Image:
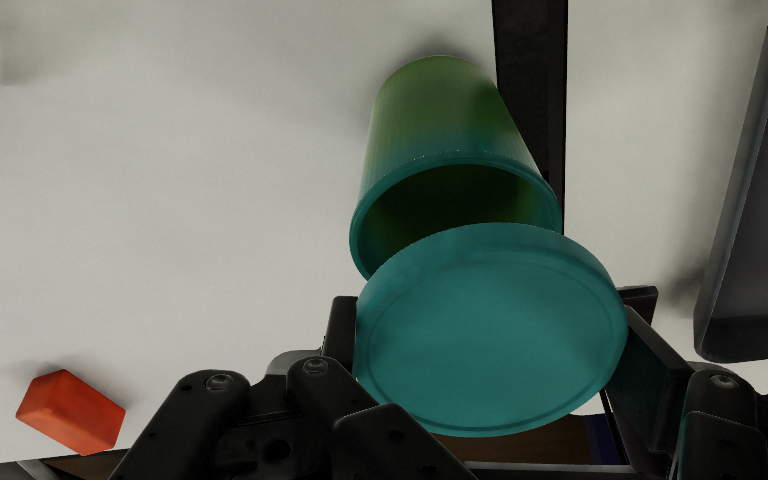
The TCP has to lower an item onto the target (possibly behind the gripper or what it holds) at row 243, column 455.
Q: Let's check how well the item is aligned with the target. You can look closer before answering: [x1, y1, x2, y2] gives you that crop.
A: [280, 80, 680, 480]
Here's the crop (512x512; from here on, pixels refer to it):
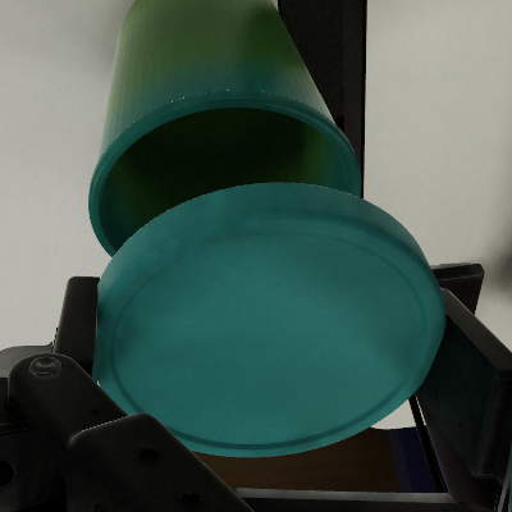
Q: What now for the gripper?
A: Tilt the item's back end 8° away from the camera, pivoting on its leading end. Move the item 3.9 mm left and 2.6 mm towards the camera. Then push it straight on.
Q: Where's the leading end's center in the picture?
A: (259, 319)
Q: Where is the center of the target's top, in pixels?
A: (224, 209)
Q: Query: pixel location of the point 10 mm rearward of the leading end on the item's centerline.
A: (266, 354)
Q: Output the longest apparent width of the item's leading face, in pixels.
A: 342
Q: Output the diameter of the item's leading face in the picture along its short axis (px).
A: 239
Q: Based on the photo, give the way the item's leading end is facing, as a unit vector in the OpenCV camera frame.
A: [0.00, -0.60, 0.80]
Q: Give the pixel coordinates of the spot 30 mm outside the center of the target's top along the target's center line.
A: (238, 306)
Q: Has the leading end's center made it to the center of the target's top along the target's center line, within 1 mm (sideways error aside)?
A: No
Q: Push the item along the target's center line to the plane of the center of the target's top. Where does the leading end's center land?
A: (241, 213)
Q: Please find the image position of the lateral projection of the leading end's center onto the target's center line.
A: (239, 314)
